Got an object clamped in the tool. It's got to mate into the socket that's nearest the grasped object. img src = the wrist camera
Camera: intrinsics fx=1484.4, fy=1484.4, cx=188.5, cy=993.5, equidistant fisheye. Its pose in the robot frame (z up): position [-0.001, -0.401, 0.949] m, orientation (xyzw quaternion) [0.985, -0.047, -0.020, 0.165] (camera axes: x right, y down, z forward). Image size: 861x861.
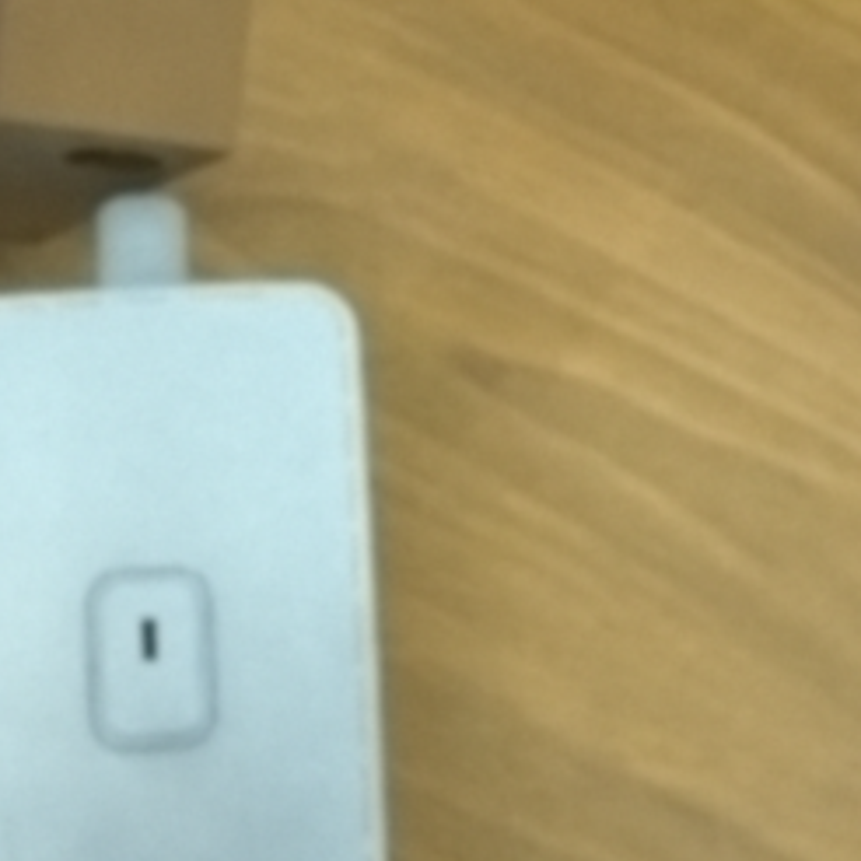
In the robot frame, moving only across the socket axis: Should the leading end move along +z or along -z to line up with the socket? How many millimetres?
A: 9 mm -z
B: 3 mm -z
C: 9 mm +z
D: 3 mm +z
C

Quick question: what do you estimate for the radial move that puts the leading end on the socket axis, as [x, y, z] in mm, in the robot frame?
[-2.6, 0.5, 9.1]

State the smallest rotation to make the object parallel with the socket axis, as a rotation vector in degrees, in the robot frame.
[14, -3, -7]

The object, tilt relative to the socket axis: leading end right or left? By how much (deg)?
left, 5.9 deg

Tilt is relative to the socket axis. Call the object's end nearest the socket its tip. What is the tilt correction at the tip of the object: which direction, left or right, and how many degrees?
Right, 5.9°

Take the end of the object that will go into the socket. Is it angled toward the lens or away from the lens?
Away from the lens

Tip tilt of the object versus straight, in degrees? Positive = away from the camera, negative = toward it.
+14.6°

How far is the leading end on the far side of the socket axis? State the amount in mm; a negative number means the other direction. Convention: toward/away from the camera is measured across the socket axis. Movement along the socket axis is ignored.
9

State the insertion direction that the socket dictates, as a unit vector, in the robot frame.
[0.18, 0.98, 0.00]
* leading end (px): [140, 210]
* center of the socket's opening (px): [112, 159]
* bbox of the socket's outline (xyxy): [61, 148, 164, 170]
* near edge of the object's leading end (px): [141, 192]
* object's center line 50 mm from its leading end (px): [156, 656]
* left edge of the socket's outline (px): [60, 156]
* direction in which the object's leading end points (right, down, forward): [-0.04, -1.00, -0.09]
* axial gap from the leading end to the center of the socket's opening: 4 mm
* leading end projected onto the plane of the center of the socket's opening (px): [143, 179]
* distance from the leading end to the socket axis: 9 mm
